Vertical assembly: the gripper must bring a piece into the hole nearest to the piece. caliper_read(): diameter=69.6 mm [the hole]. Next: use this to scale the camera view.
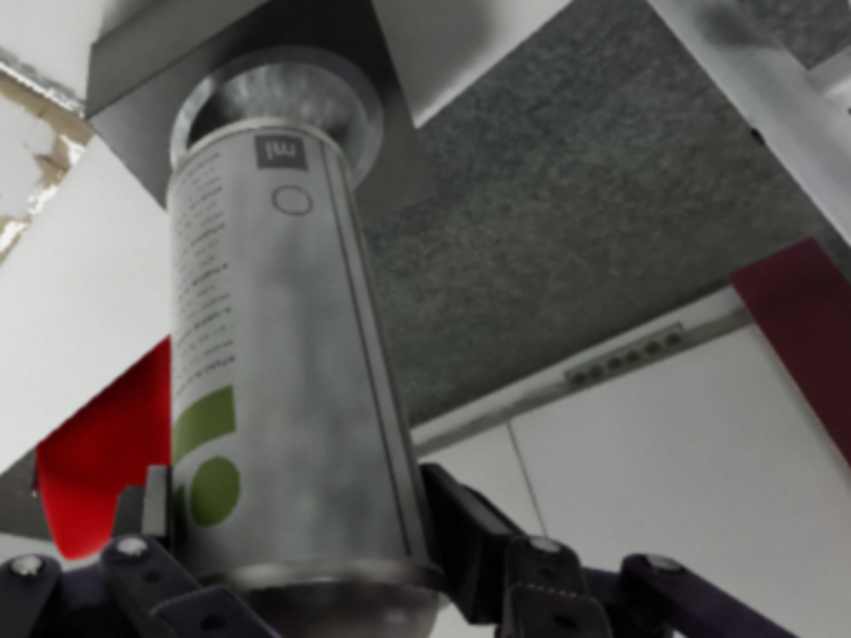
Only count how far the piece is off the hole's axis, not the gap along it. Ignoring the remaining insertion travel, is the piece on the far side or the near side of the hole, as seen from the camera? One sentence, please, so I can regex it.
It is on the near side.
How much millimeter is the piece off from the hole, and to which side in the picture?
9.0 mm to the left
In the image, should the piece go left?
No
